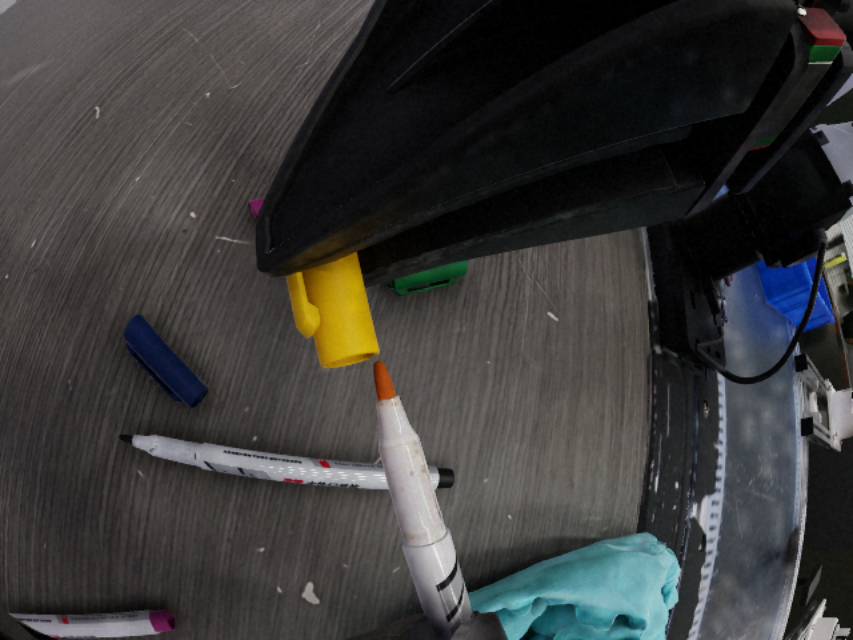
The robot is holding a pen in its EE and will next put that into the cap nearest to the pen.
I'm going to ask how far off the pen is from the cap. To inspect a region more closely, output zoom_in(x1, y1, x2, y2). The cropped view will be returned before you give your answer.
zoom_in(260, 310, 470, 520)
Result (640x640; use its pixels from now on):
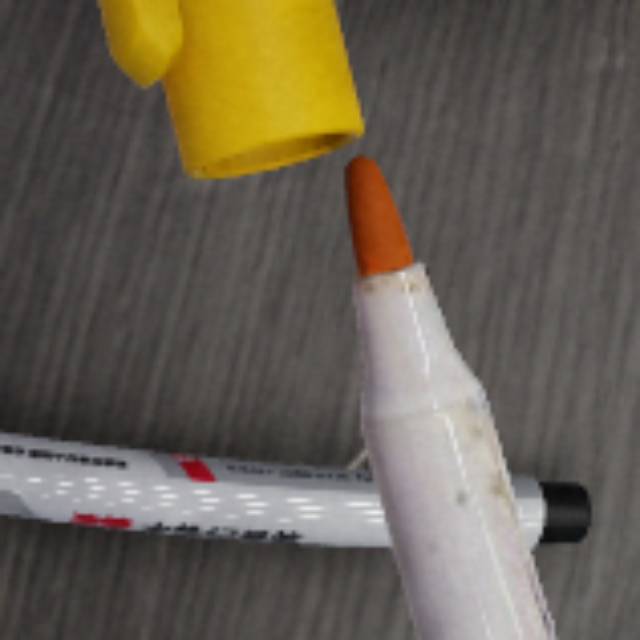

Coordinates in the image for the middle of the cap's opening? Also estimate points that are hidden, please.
(275, 156)

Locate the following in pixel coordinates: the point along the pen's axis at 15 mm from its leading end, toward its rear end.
(417, 388)

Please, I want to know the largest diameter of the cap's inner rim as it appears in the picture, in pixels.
156 px

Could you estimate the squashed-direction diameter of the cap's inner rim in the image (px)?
22 px

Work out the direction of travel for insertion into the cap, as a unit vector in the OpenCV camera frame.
[-0.27, -0.94, 0.19]

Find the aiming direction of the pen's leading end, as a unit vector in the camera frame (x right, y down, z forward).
[-0.24, -0.96, 0.12]

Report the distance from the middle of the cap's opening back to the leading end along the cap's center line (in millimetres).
0.6 mm

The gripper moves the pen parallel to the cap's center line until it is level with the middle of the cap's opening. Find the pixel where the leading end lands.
(355, 146)

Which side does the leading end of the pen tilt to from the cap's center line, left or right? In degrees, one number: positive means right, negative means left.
+1

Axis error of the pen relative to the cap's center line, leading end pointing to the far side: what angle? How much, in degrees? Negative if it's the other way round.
-4

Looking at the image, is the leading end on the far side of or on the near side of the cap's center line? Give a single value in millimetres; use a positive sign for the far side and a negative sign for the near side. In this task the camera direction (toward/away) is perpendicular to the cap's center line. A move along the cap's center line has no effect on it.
+4.8
